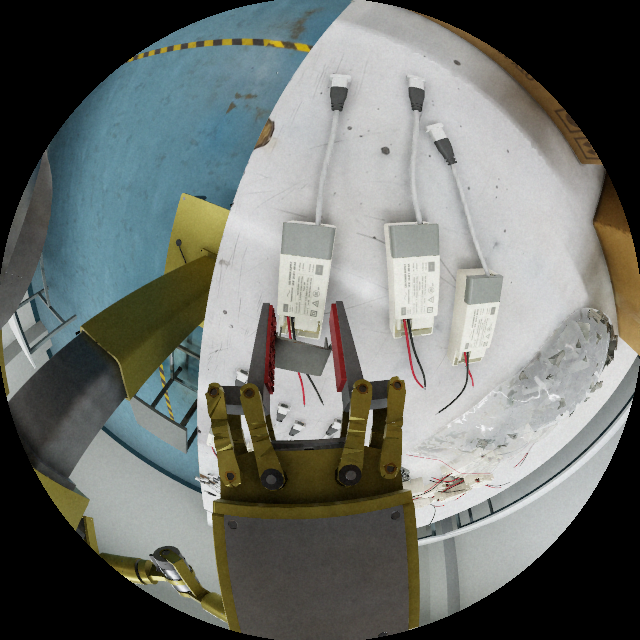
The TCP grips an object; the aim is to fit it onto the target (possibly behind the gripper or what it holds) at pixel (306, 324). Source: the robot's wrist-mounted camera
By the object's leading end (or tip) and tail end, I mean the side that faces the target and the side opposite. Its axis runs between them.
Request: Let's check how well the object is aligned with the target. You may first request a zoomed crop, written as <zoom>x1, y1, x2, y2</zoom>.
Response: <zoom>240, 260, 340, 360</zoom>
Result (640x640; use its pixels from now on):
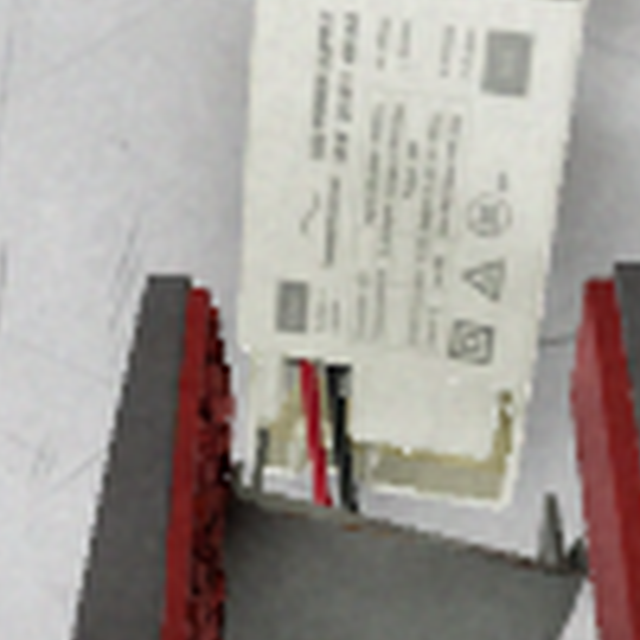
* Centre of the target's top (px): (423, 411)
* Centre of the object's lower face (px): (386, 538)
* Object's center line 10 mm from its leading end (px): (387, 586)
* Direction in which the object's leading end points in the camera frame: [-0.08, -0.45, 0.89]
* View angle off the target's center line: 31°
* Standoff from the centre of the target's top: 30.8 mm
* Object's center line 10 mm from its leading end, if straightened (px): (371, 588)
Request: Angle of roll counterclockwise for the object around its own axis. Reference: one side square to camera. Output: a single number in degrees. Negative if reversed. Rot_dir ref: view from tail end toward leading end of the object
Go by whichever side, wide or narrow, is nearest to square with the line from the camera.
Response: -15
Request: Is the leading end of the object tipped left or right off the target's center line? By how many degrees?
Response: 9° left
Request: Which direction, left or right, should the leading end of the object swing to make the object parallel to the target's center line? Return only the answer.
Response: Right
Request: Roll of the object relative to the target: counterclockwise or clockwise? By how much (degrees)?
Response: 11° clockwise
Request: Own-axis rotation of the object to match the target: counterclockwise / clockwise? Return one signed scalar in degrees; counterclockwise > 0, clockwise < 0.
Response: +11
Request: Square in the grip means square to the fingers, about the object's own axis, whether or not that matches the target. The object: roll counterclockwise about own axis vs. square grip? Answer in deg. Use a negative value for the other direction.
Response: -17
